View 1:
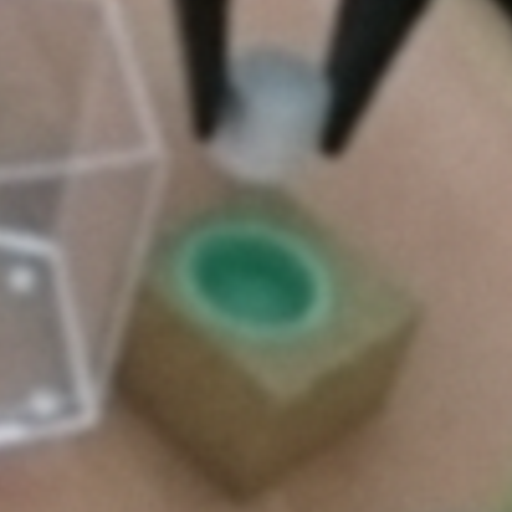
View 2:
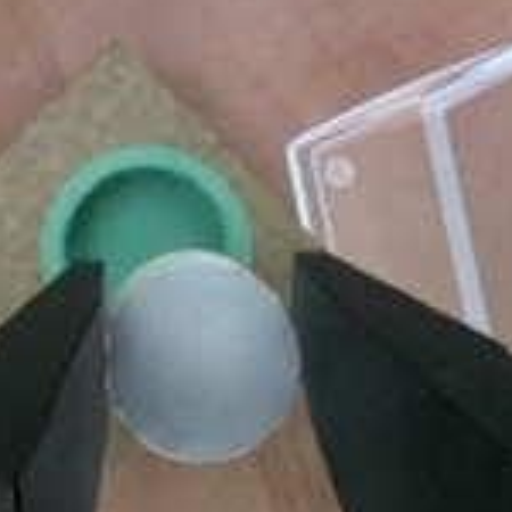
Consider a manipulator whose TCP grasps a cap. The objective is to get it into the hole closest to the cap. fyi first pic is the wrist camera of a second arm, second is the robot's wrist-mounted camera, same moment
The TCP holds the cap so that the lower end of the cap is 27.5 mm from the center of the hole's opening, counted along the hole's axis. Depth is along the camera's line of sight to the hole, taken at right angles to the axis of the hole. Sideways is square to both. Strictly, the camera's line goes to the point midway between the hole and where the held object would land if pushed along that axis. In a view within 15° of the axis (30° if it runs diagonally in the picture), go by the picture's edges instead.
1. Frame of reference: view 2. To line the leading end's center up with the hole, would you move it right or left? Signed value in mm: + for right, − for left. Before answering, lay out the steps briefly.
Leading end at (191, 338), hole at (146, 250)
Gap along the axis ≈ 27.5 mm
Pushed straight in, it lands at (179, 312)
Its miss has a component of 32.5 px right
Scale that way ≈ 6.08 px/mm
Offset = 32.5 / 6.08 = 5.3 mm
=> -5.3

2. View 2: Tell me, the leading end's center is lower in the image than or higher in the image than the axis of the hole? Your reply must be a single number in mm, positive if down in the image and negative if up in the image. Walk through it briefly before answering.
Leading end at (191, 338), hole at (146, 250)
Gap along the axis ≈ 27.5 mm
Pushed straight in, it lands at (179, 312)
Its miss has a component of 61.9 px down in the image
Scale that way ≈ 6.11 px/mm
Offset = 61.9 / 6.11 = 10.1 mm
=> 10.1

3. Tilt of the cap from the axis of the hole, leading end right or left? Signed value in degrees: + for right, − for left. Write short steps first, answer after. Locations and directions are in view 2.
Leading end at (191, 338)
10 mm back along its center line: (197, 350)
If it were straight, that would be at (198, 351)
The difference has a component of 0.3 px left
At about 8.31 px/mm, that's 0.3 / 8.31 = 0.0 mm
Its tail end leans asin(0.0 / 10) = 0° that way
=> 0

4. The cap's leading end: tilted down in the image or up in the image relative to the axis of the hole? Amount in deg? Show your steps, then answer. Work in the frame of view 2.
Leading end at (191, 338)
10 mm back along its center line: (197, 350)
If it were straight, that would be at (198, 351)
The difference has a component of 0.3 px up in the image
At about 8.39 px/mm, that's 0.3 / 8.39 = 0.0 mm
Its tail end leans asin(0.0 / 10) = 0° that way
=> 0 degrees
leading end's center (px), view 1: (258, 147)
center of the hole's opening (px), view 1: (253, 279)
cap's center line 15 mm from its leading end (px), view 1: (275, 90)
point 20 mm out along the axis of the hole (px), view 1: (277, 209)
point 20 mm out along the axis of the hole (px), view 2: (149, 257)
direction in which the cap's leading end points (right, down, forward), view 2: [-0.02, 0.05, 1.00]
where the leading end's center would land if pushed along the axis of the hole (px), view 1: (228, 243)
